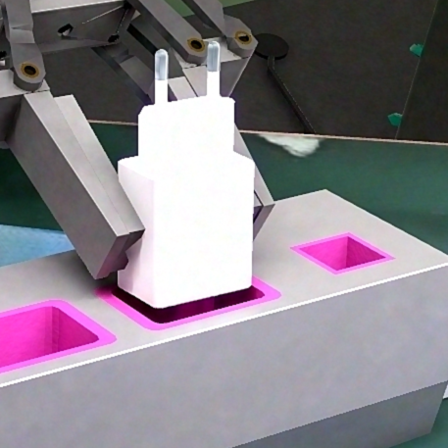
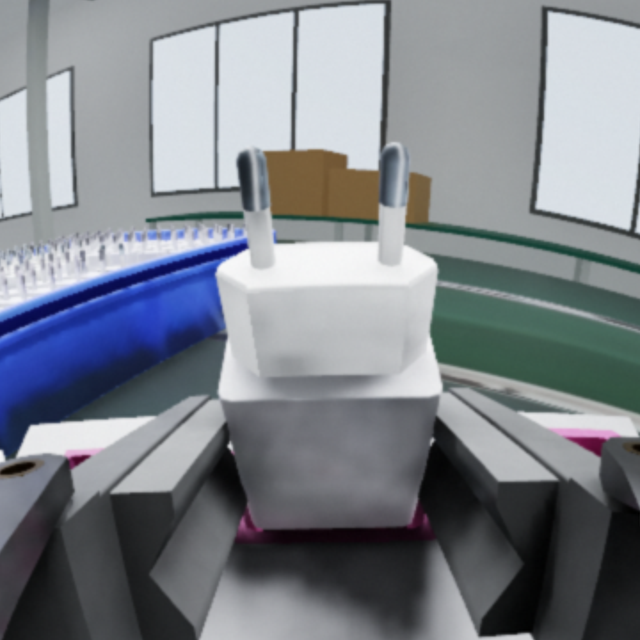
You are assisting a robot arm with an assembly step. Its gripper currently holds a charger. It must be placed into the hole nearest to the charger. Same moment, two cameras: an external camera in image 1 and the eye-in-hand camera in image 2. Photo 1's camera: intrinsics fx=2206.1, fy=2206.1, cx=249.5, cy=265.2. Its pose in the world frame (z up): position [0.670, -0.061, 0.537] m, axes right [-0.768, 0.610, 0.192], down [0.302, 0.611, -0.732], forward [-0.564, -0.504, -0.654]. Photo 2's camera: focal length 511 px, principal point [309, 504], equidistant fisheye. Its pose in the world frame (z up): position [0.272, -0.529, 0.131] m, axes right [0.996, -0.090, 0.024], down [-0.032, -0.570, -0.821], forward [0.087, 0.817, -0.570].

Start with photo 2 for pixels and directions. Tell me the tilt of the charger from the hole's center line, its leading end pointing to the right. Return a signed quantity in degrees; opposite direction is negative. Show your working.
Leading end at [331, 485]
50 mm back along its center line: [328, 314]
If it were straight, that would be at [334, 305]
The difference has a component of 6.2 px to the left
At about 5.96 px/mm, that's 6.2 / 5.96 = 1.0 mm
Its back end leans asin(1.0 / 50) = 1° that way, so its leading end points to the right
Answer: +1
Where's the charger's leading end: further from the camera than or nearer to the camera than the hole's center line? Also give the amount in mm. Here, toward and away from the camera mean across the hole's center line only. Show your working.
Photo 2: leading end at [331, 485], hole at [333, 478]
Photo 1: leading end at [184, 287], hole at [188, 293]
Let g be the gap along the axis, d the offset away from photo 2's camera, and s the offset to the right in photo 2
s ≈ -0.3 mm
In photo 2 it looks -1.5 mm out along the axis: 0.62 g + 0.78 d = -1.5
In photo 1 it looks 2.0 mm out along the axis: 0.91 g - 0.36 d - 0.22 s = 2.0
Solving: g = 1.0 mm, d = -2.7 mm
Answer: 2.7 mm nearer
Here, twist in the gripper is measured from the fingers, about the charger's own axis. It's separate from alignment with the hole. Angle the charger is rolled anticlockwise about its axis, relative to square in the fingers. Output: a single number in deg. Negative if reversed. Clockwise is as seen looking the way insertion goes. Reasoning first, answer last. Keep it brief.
Across its leading end, its midline runs from [254, 486] to [409, 483]
Square in the fingers, that would run from [254, 487] to [409, 483]
So it's rolled about 0°
Answer: 0
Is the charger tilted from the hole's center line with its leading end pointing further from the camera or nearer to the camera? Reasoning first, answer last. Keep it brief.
Leading end at [331, 485]
50 mm back along its center line: [328, 314]
If it were straight, that would be at [334, 305]
The difference has a component of 8.8 px nearer to the camera
At about 3.12 px/mm, that's 8.8 / 3.12 = 2.8 mm
Its back end leans asin(2.8 / 50) = 3° that way, so its leading end points further from the camera
Answer: further
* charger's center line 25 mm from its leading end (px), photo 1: [185, 213]
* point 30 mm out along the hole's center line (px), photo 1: [190, 206]
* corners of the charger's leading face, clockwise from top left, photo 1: [114, 286], [211, 264], [254, 288], [156, 310]
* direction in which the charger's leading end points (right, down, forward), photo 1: [-0.02, 0.94, 0.35]
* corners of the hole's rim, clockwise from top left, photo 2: [251, 436], [410, 434], [426, 528], [242, 531]
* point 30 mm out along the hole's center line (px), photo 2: [334, 386]
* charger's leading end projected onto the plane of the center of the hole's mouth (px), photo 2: [331, 487]
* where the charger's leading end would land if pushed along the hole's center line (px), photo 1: [184, 289]
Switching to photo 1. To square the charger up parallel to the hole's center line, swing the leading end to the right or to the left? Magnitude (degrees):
1 deg left
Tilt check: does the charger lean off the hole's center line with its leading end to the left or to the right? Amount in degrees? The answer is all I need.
1 deg right
